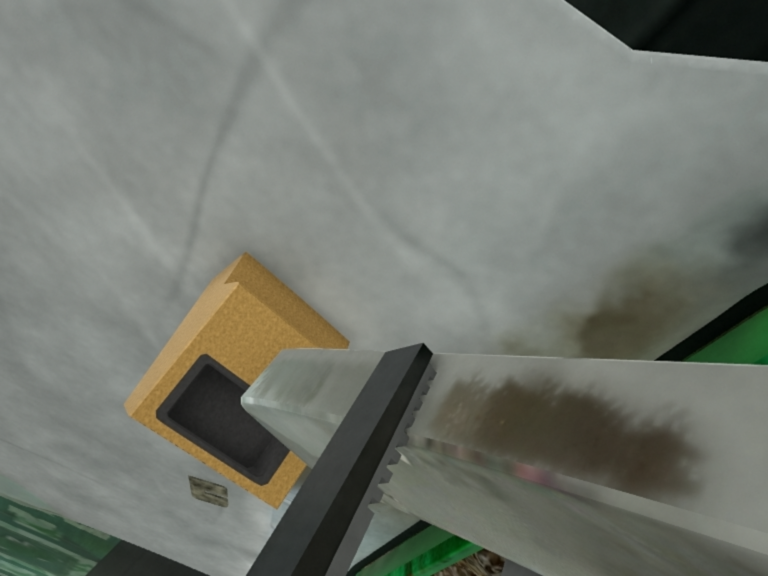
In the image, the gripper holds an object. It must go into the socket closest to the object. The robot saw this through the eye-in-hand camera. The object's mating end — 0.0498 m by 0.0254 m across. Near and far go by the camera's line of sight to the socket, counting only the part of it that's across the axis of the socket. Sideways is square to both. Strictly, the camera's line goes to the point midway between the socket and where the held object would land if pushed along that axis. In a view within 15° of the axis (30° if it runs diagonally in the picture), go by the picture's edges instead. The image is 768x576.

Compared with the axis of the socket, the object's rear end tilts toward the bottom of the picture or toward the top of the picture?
Up
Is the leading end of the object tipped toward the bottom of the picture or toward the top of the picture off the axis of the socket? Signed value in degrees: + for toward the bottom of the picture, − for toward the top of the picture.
4
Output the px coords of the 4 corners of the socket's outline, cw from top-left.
(207, 361), (297, 426), (260, 480), (163, 417)
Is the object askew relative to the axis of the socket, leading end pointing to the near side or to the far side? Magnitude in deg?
Near side, 1°
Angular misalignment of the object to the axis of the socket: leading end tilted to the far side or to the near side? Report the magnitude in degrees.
Near side, 1°
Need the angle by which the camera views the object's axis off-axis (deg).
25°
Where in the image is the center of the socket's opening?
(234, 421)
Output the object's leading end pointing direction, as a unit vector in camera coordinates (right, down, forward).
[-0.55, 0.08, 0.83]
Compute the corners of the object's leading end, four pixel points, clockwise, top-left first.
(284, 353), (350, 418), (312, 470), (239, 405)
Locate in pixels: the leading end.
(298, 412)
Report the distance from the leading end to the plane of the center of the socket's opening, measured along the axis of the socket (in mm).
42.9 mm
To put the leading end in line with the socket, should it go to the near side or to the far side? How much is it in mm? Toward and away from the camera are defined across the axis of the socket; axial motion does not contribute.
Near side, 6.0 mm
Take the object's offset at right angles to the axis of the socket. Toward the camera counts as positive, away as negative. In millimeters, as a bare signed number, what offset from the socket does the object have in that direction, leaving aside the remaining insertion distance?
-6.0
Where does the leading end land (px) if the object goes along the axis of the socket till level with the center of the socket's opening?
(265, 396)
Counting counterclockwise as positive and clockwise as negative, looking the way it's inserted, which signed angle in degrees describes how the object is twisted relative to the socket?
-6°
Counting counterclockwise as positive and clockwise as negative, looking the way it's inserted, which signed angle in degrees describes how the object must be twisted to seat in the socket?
6°
